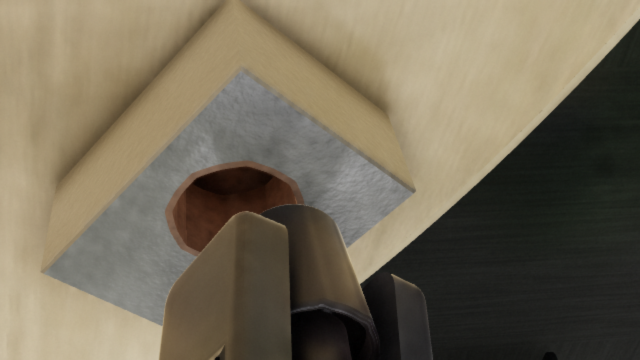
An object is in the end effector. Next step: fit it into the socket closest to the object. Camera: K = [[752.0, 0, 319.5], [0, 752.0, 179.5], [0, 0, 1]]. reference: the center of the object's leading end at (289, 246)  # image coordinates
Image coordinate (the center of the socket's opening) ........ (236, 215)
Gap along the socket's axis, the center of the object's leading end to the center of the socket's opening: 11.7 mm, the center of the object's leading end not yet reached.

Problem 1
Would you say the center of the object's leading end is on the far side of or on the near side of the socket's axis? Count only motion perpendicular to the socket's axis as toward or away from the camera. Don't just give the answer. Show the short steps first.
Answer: Leading end at (289, 246), socket at (236, 215)
Gap along the axis ≈ 11.7 mm
Pushed straight in, it lands at (281, 194)
Its miss has a component of 15.2 px to the near side
Scale that way ≈ 4.58 px/mm
Offset = 15.2 / 4.58 = 3.3 mm
Answer: near side

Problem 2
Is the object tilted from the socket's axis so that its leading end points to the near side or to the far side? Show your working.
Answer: If it were straight, the object would be seen about 45° from end-on
It's seen about 39° from end-on
Its back end leans 45 - 39 = 6° to the near side, so its leading end points to the far side
Answer: far side
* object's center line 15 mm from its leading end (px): (302, 315)
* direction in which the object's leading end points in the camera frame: [-0.14, -0.55, 0.83]
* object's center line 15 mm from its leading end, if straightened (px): (302, 324)
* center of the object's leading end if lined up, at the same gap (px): (241, 268)
